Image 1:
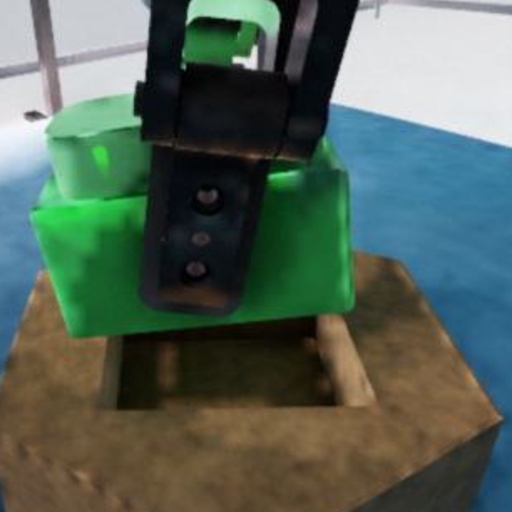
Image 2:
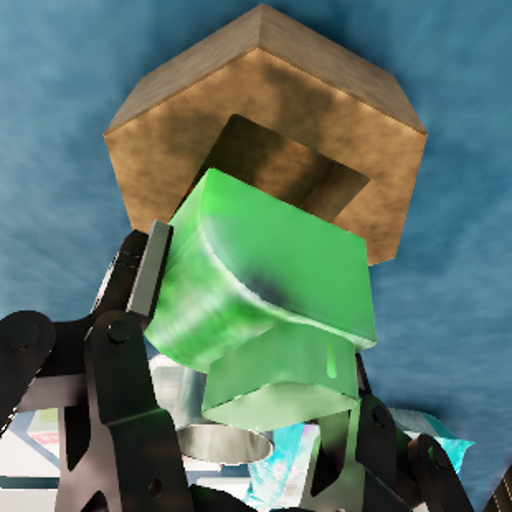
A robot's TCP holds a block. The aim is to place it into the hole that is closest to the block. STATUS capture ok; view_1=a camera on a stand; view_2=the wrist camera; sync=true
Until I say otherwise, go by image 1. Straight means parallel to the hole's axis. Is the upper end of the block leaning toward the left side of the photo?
Yes

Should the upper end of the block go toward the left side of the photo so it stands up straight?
No

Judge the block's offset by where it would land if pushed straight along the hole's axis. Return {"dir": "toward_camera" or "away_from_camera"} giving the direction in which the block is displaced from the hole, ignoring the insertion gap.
{"dir": "away_from_camera"}

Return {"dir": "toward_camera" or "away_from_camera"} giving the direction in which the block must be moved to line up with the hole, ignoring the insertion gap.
{"dir": "toward_camera"}

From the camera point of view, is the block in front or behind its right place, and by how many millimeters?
Behind, 4 mm

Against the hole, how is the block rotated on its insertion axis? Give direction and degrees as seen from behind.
Clockwise 3°

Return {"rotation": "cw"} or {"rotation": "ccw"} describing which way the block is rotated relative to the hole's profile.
{"rotation": "cw"}

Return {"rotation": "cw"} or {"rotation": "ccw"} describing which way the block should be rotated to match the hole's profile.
{"rotation": "ccw"}

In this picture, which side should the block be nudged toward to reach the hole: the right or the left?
It should be nudged toward the right.
